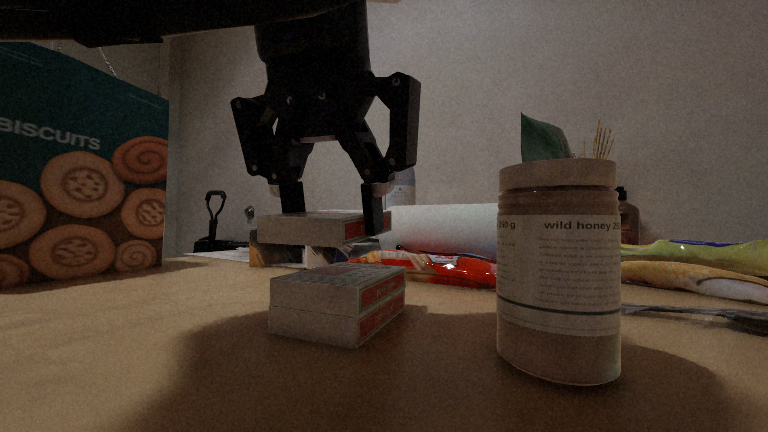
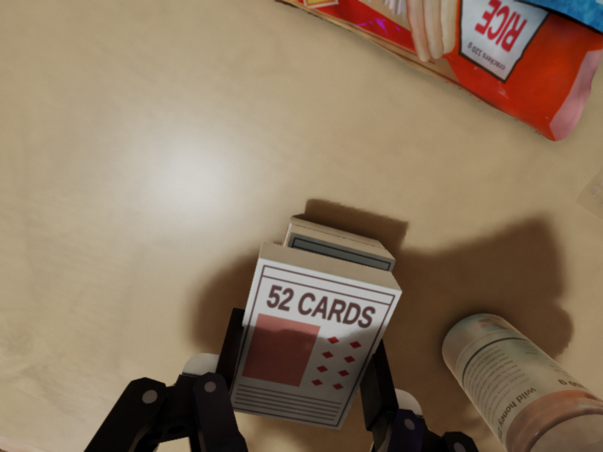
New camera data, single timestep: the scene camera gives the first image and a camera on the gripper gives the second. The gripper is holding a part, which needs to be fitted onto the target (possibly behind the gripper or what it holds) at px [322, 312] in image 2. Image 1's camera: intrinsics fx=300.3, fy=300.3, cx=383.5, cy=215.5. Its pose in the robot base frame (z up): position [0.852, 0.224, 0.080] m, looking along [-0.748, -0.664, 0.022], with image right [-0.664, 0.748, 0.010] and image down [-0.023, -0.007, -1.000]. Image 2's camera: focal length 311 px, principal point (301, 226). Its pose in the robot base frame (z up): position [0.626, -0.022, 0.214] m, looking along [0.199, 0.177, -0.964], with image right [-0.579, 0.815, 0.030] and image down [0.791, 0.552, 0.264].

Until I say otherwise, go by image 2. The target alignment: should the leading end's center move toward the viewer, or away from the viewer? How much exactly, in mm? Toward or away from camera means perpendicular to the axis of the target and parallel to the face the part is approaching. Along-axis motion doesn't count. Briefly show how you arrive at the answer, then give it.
Image 2: leading end at (303, 329), target at (322, 312)
Image 1: leading end at (333, 236), target at (346, 271)
Let g be the gap along the axis, d the offset away from image 2's camera, and s the offset to the right in image 2
s ≈ -11.7 mm
In image 2 it looks 7.2 mm out along the axis: 0.52 g + 0.85 d + 0.05 s = 7.2
In image 1 it looks 27.3 mm out along the axis: 0.99 g - 0.16 d - 0.02 s = 27.3
Solving: g = 26.2 mm, d = -6.9 mm
Answer: 6.9 mm away

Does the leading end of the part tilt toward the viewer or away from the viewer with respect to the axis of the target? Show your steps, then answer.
Leading end at (303, 329)
10 mm back along its center line: (304, 343)
If it were straight, that would be at (304, 341)
The difference has a component of 1.6 px away from the viewer
At about 1.72 px/mm, that's 1.6 / 1.72 = 0.9 mm
Its rear end leans asin(0.9 / 10) = 5° that way, so its leading end points toward the viewer
Answer: Toward

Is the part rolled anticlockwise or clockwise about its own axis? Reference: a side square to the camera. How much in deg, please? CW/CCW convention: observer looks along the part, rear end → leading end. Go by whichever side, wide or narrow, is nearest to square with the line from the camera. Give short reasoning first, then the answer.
Across its leading end, its midline runs from (243, 317) to (361, 342)
Square to the camera, that would run from (242, 332) to (364, 327)
So it's rolled about 17° clockwise
Answer: 17° clockwise
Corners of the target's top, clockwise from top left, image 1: (268, 277), (339, 261), (406, 266), (357, 287)
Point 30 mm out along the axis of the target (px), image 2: (327, 342)
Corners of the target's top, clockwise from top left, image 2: (290, 231), (397, 259), (349, 382), (252, 361)
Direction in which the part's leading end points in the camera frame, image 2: [-0.02, -0.35, 0.94]
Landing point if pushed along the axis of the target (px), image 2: (302, 304)
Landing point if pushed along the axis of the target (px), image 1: (332, 269)

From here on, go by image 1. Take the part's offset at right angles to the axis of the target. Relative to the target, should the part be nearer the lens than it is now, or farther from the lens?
Nearer

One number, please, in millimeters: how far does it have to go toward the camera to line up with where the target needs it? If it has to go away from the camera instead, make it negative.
+8.5 mm
